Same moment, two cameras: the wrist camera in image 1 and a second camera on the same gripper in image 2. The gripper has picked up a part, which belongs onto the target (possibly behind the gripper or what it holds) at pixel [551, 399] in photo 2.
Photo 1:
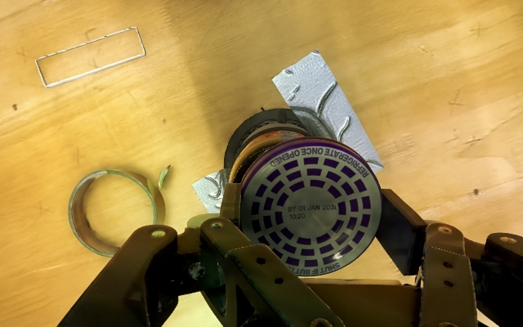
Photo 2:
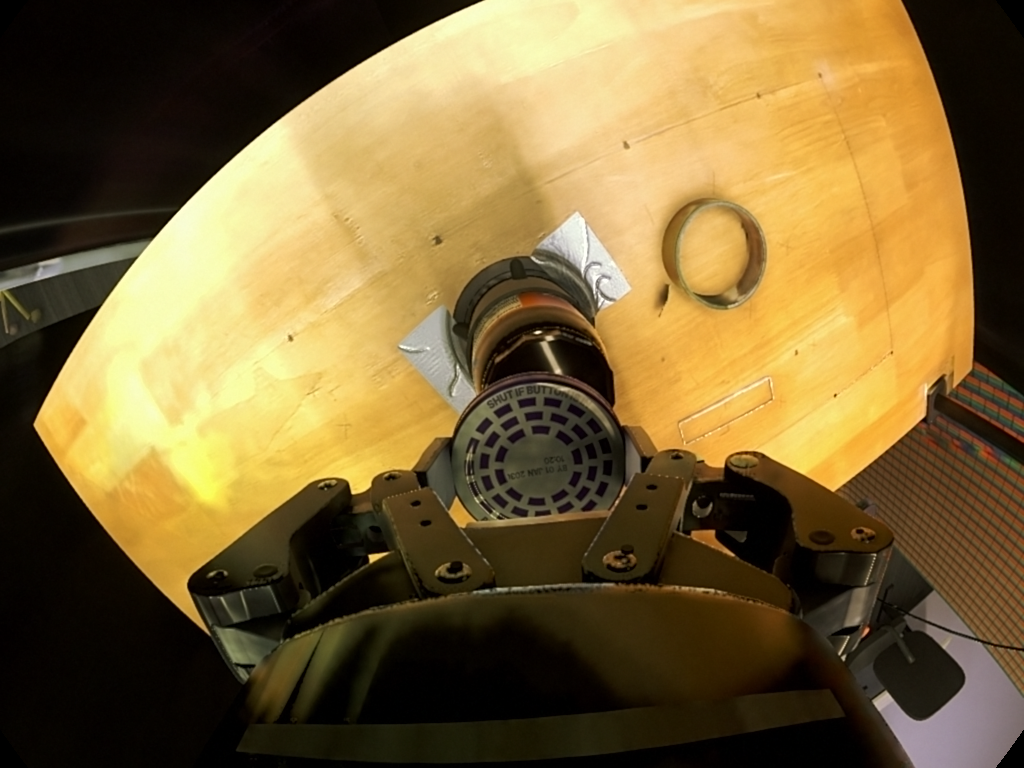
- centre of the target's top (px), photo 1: (282, 200)
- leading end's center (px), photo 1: (307, 205)
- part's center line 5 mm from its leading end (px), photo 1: (309, 210)
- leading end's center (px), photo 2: (538, 459)
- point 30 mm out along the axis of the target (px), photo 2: (563, 431)
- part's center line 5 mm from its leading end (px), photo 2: (538, 464)
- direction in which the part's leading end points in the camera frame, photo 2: [0.04, -0.22, 0.97]
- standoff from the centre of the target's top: 0.0362 m
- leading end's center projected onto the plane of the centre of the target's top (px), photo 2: (528, 416)
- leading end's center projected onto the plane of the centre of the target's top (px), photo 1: (302, 189)

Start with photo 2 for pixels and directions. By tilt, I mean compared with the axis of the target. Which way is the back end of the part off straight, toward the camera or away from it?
Toward the camera, by 10°.

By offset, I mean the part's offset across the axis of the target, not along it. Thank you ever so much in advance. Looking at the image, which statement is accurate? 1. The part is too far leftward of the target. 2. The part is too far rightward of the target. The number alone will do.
1

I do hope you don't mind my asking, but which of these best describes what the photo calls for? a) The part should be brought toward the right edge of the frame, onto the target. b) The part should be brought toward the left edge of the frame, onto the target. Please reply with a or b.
a

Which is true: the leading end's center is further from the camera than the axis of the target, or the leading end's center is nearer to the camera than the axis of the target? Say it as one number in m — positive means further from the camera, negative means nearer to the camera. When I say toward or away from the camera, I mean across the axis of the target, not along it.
0.0049

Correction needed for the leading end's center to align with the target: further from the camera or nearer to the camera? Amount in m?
0.0049 m nearer

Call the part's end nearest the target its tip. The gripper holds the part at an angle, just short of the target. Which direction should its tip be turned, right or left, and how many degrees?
Left, 3 degrees

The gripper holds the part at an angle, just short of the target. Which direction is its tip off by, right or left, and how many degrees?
Right, 3 degrees
